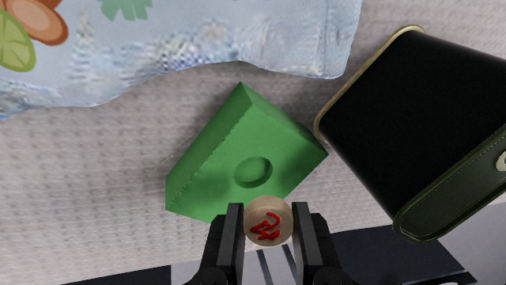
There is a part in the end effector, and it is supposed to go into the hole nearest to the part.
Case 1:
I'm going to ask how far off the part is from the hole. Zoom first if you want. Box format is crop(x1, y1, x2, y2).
crop(150, 100, 320, 270)
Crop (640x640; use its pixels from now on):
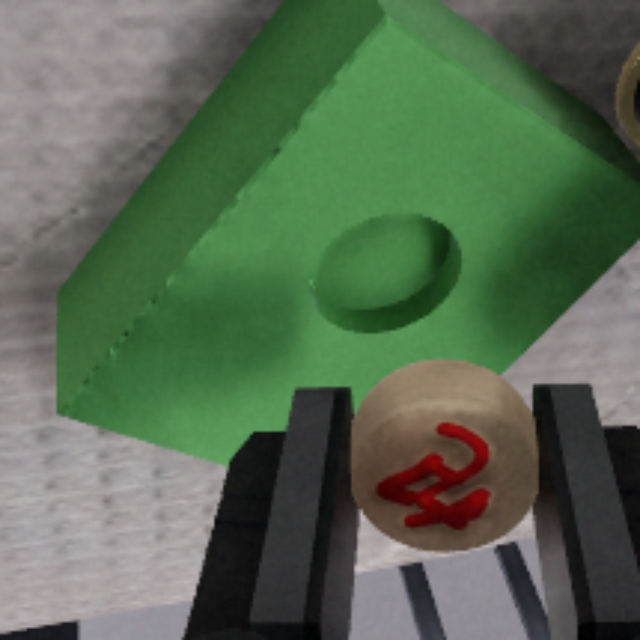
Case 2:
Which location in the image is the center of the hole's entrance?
(387, 275)
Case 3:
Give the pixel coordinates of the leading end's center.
(443, 431)
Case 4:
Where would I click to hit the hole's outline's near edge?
(366, 220)
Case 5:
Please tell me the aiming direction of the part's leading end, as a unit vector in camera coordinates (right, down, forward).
[0.04, -0.38, 0.93]
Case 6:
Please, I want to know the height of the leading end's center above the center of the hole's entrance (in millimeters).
37.3 mm
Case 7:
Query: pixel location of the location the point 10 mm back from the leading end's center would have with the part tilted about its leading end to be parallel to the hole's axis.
(467, 493)
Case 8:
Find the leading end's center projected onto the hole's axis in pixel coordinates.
(457, 456)
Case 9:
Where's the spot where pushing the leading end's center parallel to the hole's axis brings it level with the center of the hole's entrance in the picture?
(374, 250)
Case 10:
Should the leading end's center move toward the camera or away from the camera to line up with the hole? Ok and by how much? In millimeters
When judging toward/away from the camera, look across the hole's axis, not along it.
Away, 6.3 mm
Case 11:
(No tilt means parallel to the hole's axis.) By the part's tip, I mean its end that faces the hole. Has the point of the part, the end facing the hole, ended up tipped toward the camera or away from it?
Away from it
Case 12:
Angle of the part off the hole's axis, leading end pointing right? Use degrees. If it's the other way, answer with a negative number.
12
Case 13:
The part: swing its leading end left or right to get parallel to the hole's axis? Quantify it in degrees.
Left, 12 deg
